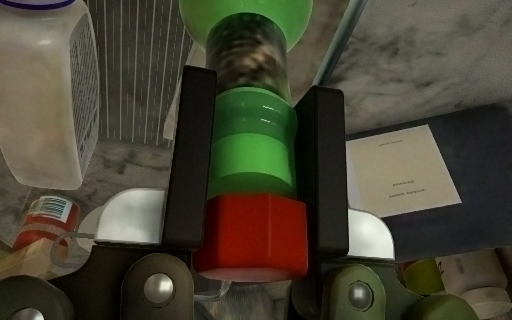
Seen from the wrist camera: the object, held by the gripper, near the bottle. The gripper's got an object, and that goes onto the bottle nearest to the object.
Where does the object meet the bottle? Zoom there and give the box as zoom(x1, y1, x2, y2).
zoom(140, 100, 360, 320)
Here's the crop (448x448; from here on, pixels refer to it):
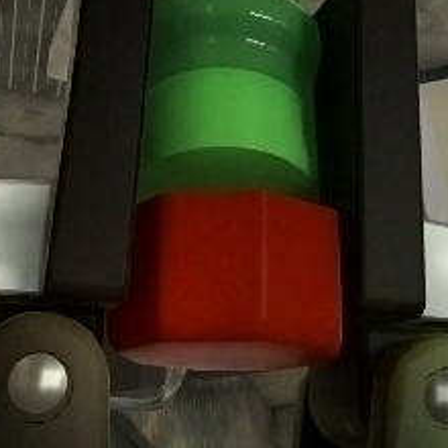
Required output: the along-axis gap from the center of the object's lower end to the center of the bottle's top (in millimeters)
4.0 mm
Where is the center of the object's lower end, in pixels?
(228, 225)
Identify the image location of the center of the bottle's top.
(221, 208)
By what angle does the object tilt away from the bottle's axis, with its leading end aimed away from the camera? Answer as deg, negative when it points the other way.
-17.3
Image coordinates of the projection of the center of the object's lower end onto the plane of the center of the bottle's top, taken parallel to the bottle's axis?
(228, 194)
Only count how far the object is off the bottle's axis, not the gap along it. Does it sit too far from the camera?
No.
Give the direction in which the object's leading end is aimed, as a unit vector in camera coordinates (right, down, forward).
[0.01, -0.92, 0.40]
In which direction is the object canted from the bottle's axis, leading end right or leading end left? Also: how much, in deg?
right, 1.5°
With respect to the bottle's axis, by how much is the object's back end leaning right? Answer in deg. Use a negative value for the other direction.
-1.5
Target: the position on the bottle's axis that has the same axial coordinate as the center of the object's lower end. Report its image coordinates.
(222, 239)
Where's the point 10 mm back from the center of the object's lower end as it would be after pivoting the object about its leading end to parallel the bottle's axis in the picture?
(230, 311)
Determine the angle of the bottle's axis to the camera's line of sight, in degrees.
55.0°
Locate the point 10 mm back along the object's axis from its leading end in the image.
(227, 322)
